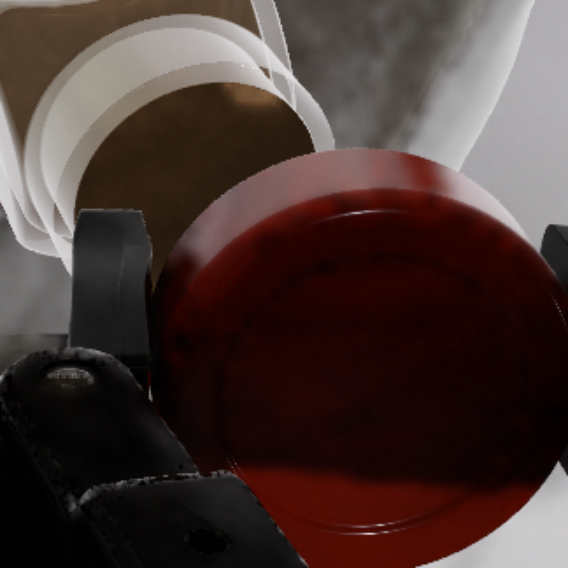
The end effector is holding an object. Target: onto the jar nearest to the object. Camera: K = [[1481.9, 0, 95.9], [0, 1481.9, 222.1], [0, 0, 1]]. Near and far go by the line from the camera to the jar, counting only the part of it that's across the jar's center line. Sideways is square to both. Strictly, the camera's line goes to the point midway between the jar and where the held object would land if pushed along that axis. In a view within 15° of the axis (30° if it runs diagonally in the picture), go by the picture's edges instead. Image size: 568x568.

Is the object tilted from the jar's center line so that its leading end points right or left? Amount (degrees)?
right, 6°
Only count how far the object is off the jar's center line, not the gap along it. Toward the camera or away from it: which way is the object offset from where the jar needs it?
Away
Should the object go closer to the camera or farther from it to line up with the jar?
Closer
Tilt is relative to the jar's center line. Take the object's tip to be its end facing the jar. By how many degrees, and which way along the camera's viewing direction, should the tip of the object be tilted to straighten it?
19° toward the camera
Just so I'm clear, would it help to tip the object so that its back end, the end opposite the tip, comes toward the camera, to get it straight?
No
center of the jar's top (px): [199, 197]
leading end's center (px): [345, 336]
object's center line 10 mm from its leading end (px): [361, 375]
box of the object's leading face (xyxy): [146, 147, 546, 509]
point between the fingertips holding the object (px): [334, 290]
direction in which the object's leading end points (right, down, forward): [-0.01, -0.34, 0.94]
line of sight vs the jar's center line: 37°
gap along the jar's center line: 32 mm
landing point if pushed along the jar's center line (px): [241, 192]
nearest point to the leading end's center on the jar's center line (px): [297, 344]
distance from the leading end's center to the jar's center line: 6 mm
